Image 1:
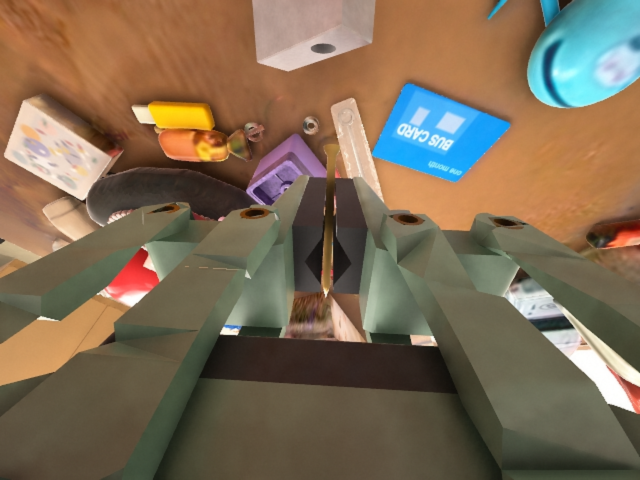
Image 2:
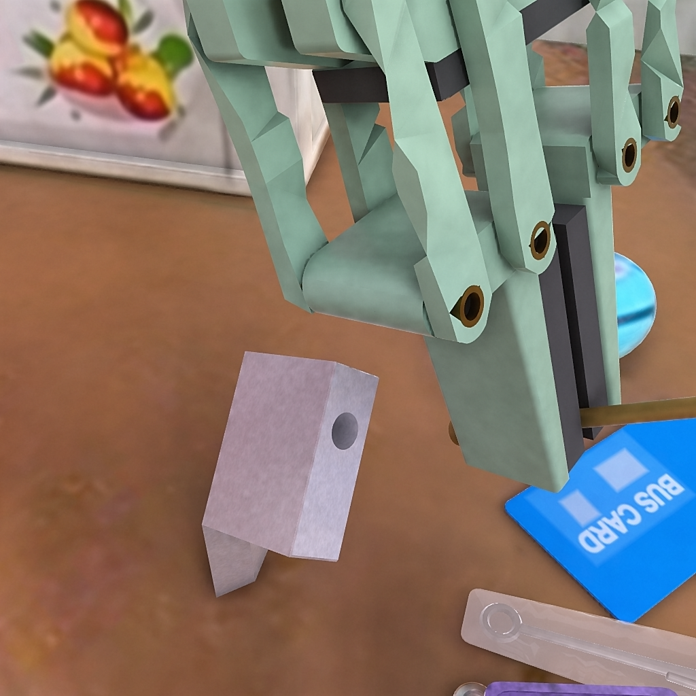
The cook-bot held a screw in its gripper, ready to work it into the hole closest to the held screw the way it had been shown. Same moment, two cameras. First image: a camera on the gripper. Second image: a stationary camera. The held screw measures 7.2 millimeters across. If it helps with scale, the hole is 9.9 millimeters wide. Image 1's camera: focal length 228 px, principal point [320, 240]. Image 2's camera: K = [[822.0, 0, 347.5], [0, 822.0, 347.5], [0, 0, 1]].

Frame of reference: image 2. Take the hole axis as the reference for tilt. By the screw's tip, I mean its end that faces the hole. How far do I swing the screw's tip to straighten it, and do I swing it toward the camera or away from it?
12°, toward the camera
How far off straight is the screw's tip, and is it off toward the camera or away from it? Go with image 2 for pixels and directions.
12°, away from the camera
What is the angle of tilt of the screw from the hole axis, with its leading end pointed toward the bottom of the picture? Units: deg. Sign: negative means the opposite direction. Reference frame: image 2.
11
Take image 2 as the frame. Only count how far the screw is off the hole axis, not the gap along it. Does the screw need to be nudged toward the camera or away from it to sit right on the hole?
Toward it
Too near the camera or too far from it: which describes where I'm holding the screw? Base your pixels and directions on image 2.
Too far from it.
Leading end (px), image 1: [332, 146]
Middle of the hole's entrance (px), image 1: [323, 48]
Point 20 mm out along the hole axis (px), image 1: [322, 107]
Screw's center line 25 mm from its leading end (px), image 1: [329, 204]
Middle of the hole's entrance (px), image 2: [345, 431]
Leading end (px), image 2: [459, 430]
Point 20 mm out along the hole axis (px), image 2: [403, 442]
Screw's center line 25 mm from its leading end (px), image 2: [543, 422]
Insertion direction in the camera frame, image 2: [-0.72, -0.07, 0.69]
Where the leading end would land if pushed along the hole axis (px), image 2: [351, 411]
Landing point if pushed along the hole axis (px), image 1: [335, 45]
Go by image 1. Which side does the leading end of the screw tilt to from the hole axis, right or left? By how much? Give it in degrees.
Right, 1°
